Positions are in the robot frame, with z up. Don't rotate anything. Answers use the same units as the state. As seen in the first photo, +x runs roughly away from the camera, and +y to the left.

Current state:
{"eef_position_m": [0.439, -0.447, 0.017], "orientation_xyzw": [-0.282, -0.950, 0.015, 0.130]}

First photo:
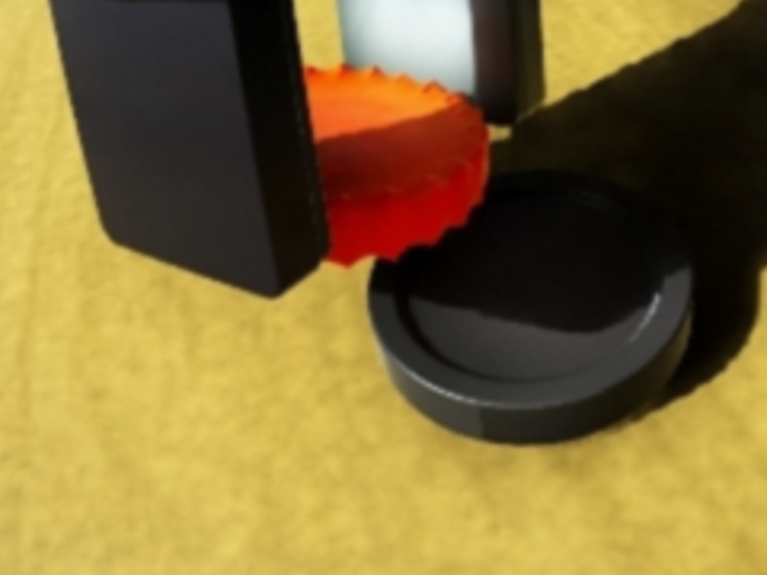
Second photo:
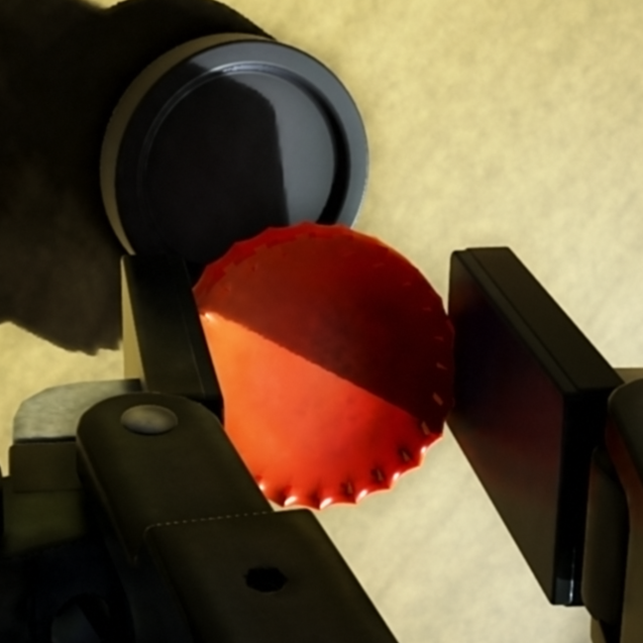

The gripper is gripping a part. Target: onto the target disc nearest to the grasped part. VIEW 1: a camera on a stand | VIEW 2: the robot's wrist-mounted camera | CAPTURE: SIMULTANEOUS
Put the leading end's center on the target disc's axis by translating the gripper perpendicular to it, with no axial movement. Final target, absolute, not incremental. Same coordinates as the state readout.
[0.431, -0.466, 0.017]
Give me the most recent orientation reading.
[-0.282, -0.950, 0.015, 0.130]
